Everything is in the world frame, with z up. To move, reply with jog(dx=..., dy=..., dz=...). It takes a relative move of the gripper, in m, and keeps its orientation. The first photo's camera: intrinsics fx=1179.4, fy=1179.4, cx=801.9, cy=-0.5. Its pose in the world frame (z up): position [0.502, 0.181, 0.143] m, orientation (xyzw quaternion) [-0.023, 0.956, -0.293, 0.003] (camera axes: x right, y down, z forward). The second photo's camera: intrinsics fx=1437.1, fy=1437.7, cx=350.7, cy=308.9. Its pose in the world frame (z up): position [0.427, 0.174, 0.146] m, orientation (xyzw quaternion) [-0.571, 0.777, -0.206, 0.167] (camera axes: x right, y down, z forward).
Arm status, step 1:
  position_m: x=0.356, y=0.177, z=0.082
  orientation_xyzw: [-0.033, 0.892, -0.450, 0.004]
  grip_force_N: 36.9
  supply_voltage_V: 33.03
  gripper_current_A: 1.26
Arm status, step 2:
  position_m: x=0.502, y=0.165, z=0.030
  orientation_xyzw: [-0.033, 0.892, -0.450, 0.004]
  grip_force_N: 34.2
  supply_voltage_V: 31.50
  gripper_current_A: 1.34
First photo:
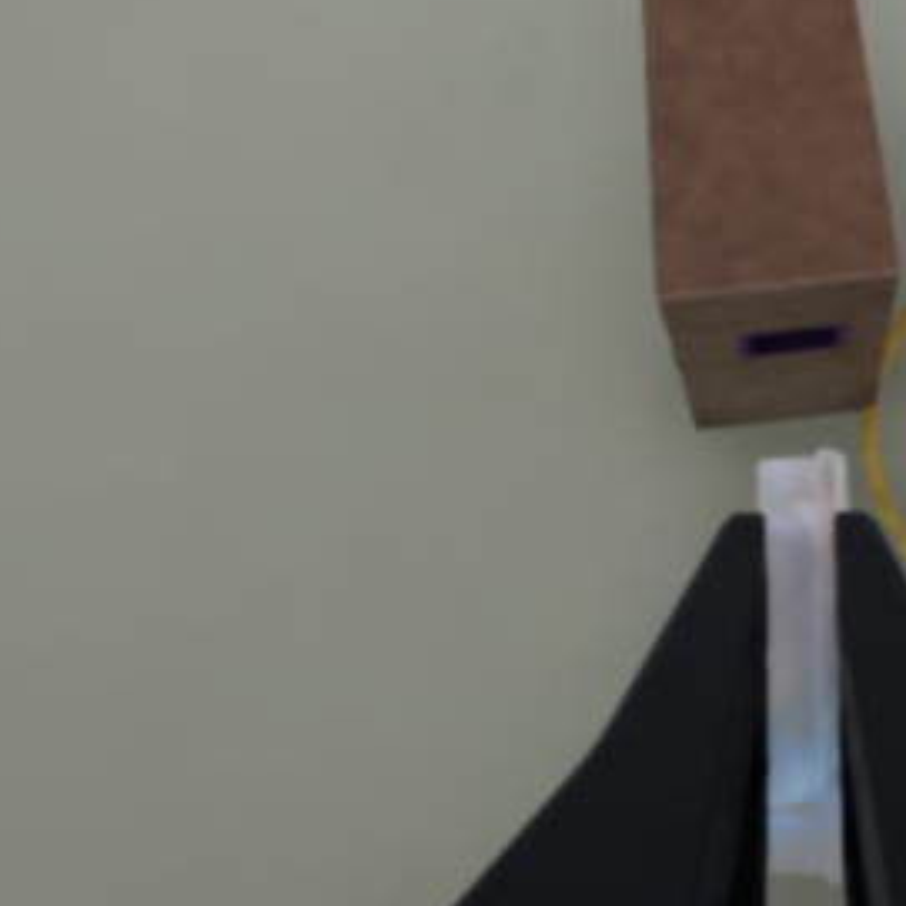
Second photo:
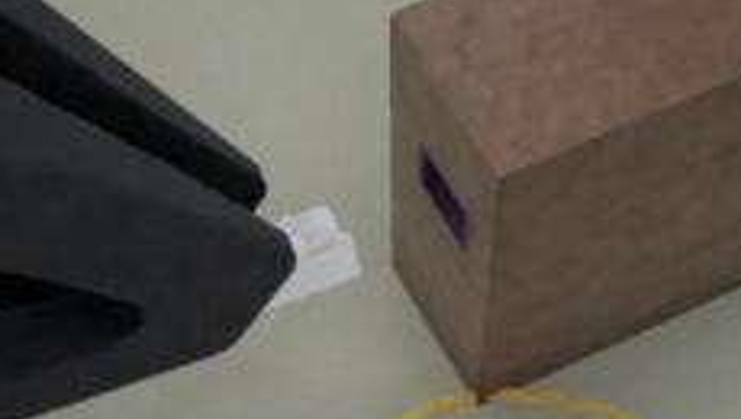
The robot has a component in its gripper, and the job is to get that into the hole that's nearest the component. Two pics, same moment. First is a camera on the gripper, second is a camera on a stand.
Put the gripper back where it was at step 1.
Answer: jog(dx=-0.146, dy=0.012, dz=0.052)
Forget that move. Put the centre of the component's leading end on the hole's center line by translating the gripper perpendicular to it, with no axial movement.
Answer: jog(dx=0.000, dy=0.000, dz=0.000)
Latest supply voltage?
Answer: 31.50 V
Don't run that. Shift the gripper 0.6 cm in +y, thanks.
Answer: jog(dx=0.000, dy=0.006, dz=0.000)
